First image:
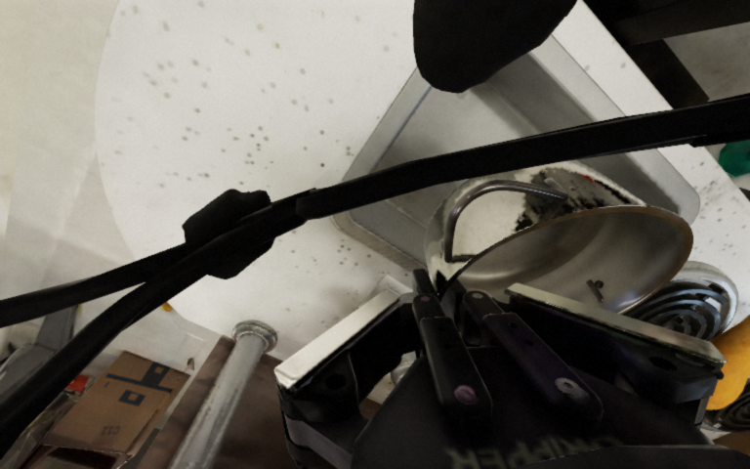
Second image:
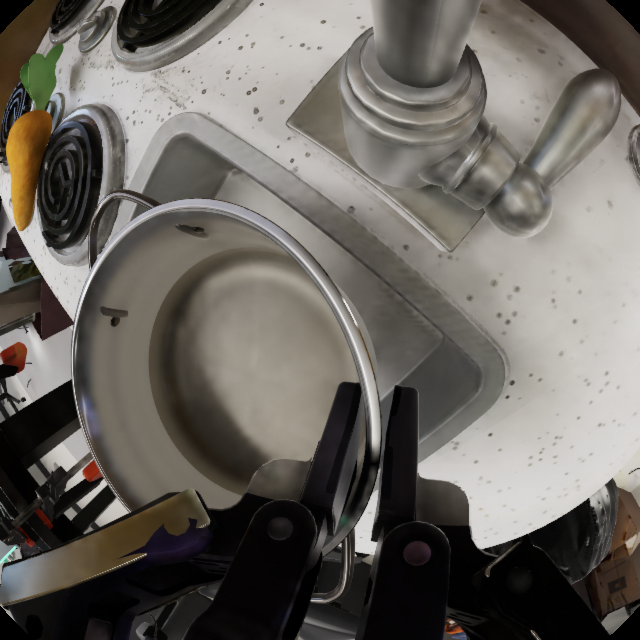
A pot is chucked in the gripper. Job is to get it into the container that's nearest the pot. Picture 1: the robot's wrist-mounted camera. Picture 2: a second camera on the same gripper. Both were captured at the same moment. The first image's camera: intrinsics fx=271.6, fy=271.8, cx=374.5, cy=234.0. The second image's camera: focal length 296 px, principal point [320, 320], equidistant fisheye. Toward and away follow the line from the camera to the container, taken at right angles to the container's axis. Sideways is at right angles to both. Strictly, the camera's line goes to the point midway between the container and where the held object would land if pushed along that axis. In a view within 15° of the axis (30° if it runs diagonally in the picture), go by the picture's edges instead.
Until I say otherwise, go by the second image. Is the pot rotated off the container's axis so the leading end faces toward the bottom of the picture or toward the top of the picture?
Down
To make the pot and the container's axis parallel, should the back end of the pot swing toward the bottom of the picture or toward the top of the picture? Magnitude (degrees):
14 degrees down
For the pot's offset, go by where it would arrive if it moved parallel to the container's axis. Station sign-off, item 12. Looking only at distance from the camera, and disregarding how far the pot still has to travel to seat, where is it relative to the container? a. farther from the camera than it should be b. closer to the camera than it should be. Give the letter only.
b
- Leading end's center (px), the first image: [503, 224]
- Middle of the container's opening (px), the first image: [513, 214]
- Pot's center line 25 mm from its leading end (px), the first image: [518, 250]
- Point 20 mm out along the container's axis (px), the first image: [525, 224]
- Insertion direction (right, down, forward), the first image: [0.01, -0.46, 0.89]
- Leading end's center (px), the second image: [255, 376]
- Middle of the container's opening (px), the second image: [243, 348]
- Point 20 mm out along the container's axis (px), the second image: [226, 363]
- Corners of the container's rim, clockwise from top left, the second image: [176, 126], [492, 380], [315, 508], [98, 320]
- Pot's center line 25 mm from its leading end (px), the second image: [226, 387]
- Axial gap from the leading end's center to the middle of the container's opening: 24 mm
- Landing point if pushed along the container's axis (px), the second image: [273, 356]
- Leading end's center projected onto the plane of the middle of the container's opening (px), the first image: [490, 212]
